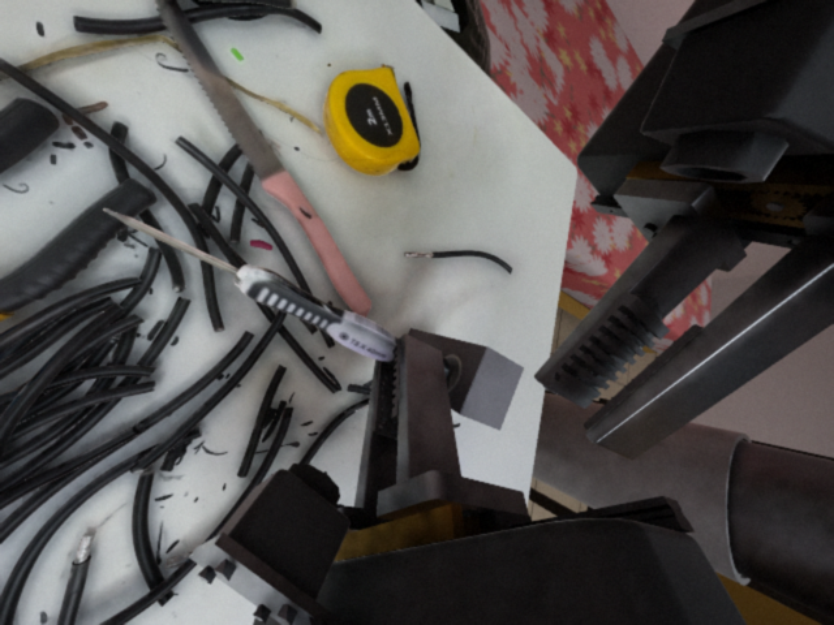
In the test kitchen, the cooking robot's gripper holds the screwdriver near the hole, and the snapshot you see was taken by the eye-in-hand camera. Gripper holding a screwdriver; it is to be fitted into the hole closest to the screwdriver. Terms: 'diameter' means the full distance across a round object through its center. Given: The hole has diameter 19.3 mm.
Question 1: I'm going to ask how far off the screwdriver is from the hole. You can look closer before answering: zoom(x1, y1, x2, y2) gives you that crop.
zoom(320, 260, 510, 450)
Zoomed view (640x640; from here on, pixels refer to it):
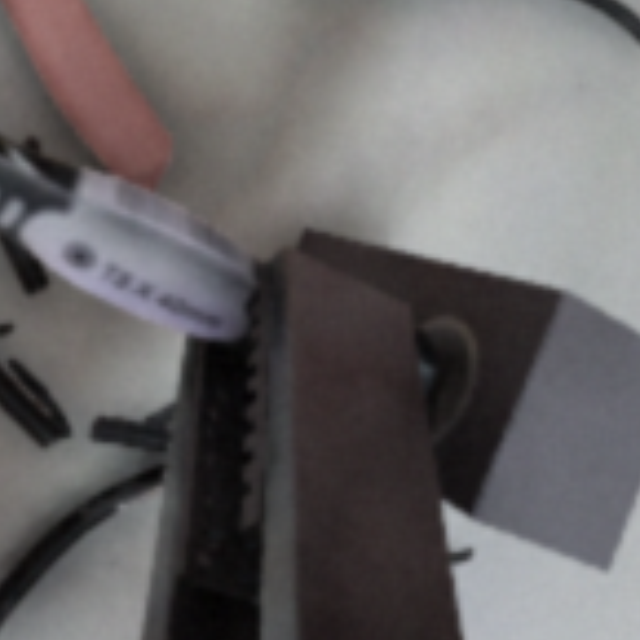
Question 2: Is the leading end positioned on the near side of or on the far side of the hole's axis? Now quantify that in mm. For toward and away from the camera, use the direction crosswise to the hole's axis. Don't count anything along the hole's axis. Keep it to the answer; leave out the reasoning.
1.6 mm to the near side
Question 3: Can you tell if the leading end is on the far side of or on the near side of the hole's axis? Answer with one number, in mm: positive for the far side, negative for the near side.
-1.6
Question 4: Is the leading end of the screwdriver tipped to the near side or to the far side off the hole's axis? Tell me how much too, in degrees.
1° to the near side
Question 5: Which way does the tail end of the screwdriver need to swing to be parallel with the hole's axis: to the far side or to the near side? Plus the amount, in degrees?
1° to the near side
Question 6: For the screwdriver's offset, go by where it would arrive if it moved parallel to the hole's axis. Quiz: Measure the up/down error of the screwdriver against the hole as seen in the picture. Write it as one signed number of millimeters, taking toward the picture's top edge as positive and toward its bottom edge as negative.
-1.9 mm
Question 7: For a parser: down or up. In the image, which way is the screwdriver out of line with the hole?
down
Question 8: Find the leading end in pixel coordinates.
(403, 383)
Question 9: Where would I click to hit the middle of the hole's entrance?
(427, 381)
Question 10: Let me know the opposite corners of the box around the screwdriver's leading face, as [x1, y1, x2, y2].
[366, 331, 443, 438]
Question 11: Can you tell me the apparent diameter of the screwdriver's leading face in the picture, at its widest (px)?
115
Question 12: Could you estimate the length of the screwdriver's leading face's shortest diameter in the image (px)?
66
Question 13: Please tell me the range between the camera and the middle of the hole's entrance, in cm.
15.7 cm
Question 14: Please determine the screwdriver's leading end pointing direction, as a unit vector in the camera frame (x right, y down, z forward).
[0.78, 0.46, 0.42]
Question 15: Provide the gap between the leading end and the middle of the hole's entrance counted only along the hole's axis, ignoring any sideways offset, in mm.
5.3
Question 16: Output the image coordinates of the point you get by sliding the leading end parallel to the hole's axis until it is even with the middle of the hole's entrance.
(428, 394)
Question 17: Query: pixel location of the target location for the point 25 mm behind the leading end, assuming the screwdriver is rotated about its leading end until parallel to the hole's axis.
(276, 324)
